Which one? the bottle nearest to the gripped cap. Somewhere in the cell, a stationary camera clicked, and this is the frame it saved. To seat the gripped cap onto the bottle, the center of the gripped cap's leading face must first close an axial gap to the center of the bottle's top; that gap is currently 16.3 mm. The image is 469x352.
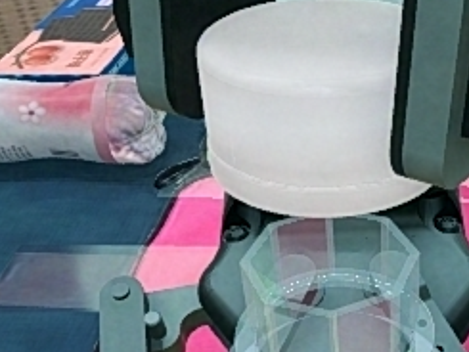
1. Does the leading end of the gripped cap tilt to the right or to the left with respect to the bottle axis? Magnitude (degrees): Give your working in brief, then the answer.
Leading end at (328, 155)
10 mm back along its center line: (326, 86)
If it were straight, that would be at (324, 88)
The difference has a component of 1.8 px to the right
At about 7.76 px/mm, that's 1.8 / 7.76 = 0.2 mm
Its top leans asin(0.2 / 10) = 1° that way, so its leading end points to the left
Answer: Left, 1°
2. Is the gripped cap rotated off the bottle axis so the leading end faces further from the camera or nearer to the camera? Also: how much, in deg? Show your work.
Leading end at (328, 155)
10 mm back along its center line: (326, 86)
If it were straight, that would be at (324, 88)
The difference has a component of 1.3 px further from the camera
At about 3.4 px/mm, that's 1.3 / 3.4 = 0.4 mm
Its top leans asin(0.4 / 10) = 2° that way, so its leading end points nearer to the camera
Answer: Nearer, 2°
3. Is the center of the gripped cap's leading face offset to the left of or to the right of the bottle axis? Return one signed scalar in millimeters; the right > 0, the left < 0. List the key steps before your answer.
Leading end at (328, 155), bottle at (330, 256)
Gap along the axis ≈ 16.3 mm
Pushed straight on, it lands at (334, 251)
Its miss has a component of 5.0 px to the right
Scale that way ≈ 6.73 px/mm
Offset = 5.0 / 6.73 = 0.7 mm
Answer: 0.7
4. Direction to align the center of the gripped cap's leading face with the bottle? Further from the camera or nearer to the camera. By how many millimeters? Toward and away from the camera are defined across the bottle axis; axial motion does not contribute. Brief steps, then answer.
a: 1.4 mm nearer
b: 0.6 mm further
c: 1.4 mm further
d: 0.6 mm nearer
Leading end at (328, 155), bottle at (330, 256)
Gap along the axis ≈ 16.3 mm
Pushed straight on, it lands at (334, 251)
Its miss has a component of 5.5 px further from the camera
Scale that way ≈ 4.05 px/mm
Offset = 5.5 / 4.05 = 1.4 mm
Answer: a
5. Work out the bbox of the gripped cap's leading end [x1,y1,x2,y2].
[210, 106, 446, 218]
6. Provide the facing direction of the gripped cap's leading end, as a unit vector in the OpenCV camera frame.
[0.00, 0.80, 0.59]
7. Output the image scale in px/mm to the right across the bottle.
6.8
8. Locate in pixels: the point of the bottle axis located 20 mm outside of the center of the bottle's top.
(322, 136)
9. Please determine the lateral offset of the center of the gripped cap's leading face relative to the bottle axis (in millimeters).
1.5 mm
